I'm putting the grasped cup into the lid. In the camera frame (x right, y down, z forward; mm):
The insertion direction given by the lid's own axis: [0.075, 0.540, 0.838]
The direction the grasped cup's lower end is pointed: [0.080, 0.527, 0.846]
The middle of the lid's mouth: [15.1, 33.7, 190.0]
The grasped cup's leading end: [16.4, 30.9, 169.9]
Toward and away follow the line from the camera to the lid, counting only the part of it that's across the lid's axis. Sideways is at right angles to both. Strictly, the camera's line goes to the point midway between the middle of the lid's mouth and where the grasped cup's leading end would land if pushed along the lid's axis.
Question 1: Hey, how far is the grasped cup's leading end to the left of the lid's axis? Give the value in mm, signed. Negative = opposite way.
-3.1
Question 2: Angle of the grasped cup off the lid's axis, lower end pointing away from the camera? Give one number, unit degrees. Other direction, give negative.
1
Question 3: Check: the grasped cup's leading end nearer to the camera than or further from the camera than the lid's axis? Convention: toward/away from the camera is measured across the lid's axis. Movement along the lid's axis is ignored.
nearer
